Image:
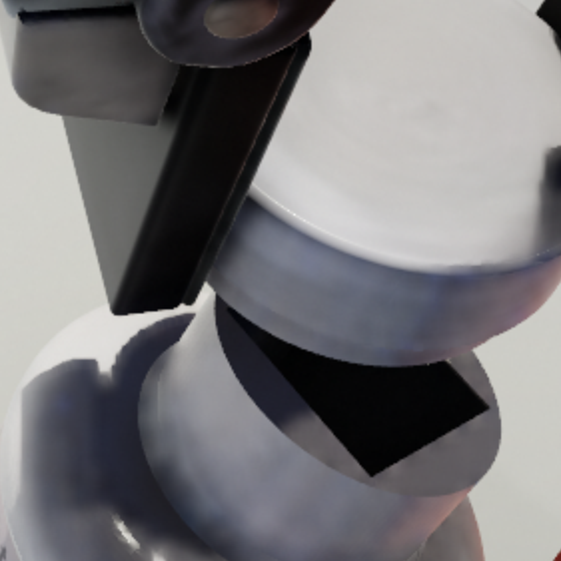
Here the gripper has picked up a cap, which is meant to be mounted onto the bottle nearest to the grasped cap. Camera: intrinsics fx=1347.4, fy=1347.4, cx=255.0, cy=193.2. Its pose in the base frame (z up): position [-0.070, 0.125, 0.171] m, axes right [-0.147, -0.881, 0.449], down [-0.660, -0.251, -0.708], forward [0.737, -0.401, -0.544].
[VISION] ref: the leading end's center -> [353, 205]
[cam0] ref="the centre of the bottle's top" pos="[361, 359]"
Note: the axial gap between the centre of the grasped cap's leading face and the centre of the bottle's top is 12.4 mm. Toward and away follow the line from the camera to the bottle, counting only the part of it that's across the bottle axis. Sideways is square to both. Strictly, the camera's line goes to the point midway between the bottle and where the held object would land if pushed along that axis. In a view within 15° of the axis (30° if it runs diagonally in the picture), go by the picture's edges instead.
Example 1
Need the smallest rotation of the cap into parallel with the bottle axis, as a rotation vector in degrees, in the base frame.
[15, 8, 0]
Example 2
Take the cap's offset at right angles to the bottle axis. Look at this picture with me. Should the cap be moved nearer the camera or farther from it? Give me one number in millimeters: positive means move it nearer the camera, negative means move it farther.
+2.0 mm
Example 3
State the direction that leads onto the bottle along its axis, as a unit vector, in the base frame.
[0.00, 0.00, -1.00]
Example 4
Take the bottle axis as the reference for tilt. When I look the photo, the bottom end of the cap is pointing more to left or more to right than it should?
right
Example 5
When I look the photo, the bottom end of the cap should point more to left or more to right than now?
left
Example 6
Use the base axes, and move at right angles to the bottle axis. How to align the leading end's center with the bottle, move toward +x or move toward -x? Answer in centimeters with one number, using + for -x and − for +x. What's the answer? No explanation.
0.71
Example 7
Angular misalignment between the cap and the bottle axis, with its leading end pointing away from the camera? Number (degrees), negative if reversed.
15
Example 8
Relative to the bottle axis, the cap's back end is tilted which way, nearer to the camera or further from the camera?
Nearer
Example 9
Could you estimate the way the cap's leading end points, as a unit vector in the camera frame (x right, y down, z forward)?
[-0.22, 0.65, 0.73]
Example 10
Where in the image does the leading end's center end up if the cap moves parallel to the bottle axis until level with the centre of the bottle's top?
[291, 293]
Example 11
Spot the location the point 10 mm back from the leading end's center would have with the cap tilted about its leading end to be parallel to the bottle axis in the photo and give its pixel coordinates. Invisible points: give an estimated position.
[407, 126]
